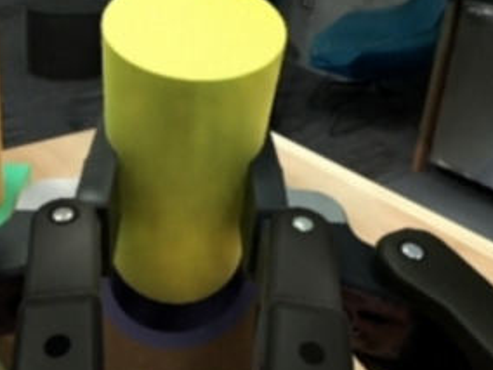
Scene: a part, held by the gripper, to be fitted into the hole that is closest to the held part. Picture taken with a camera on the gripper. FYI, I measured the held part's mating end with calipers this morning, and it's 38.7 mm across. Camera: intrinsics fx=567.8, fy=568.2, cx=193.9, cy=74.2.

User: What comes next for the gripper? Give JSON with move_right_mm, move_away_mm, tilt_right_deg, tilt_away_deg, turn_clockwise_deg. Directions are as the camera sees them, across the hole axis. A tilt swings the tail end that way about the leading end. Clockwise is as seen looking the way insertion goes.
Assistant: {"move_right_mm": -0.8, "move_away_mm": -2.4, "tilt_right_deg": -8, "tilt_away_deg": 1, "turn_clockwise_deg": 0}

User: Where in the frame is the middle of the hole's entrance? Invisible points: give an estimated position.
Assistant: [177, 262]

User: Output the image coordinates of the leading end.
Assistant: [177, 241]

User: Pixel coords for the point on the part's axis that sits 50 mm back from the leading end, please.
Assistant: [188, 113]

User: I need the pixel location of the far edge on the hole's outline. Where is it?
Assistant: [168, 205]

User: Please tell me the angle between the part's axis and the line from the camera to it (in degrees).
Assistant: 35 degrees

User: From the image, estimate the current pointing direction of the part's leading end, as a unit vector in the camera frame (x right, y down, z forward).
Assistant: [-0.07, 0.78, 0.62]

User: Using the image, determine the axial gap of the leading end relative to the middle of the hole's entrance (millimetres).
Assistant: 7 mm

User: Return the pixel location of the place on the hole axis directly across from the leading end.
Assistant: [175, 248]

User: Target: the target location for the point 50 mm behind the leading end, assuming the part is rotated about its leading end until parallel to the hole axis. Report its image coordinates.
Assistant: [158, 115]

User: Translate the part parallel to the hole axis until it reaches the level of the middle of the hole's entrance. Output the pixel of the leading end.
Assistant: [179, 254]
